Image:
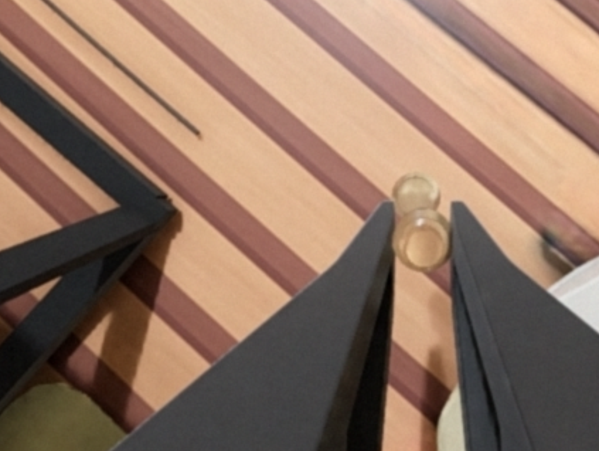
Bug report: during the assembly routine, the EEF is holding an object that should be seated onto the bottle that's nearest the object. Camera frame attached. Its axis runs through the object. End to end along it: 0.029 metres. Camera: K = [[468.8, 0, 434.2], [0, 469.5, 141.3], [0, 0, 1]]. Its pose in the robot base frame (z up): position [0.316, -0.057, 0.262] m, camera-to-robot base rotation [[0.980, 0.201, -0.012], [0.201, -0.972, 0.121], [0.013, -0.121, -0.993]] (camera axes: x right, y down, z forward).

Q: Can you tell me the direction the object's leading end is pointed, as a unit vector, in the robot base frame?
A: [-0.02, 0.01, -1.00]
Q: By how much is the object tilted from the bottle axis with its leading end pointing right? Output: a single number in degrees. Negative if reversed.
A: -1
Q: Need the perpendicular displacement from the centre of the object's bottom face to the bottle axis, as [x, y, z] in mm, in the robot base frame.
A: [-4.0, 9.0, 0.0]
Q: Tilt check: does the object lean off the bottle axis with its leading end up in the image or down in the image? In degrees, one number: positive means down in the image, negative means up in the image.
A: -1
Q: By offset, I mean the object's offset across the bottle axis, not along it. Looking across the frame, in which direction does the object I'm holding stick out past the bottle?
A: To the right.
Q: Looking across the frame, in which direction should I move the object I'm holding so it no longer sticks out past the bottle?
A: To the left.
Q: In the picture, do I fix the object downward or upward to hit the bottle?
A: Fix it upward in the picture.
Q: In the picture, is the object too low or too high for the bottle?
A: It's too low in the picture.
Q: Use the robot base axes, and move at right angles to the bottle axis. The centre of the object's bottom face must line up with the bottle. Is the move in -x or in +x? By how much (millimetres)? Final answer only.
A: -x, 4.0 mm
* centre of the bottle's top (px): (415, 196)
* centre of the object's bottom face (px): (423, 235)
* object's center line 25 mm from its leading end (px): (423, 246)
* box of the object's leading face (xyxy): [395, 207, 450, 263]
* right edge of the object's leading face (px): (451, 235)
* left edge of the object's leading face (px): (395, 235)
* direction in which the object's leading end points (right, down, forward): [-0.03, 0.11, 0.99]
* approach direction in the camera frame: [-0.01, 0.12, 0.99]
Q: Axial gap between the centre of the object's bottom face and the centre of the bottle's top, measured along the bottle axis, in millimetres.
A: Hard to tell from nearly end-on: about 0 to 7 mm. A side view would help.
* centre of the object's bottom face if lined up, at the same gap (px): (414, 196)
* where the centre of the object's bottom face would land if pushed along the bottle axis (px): (423, 234)
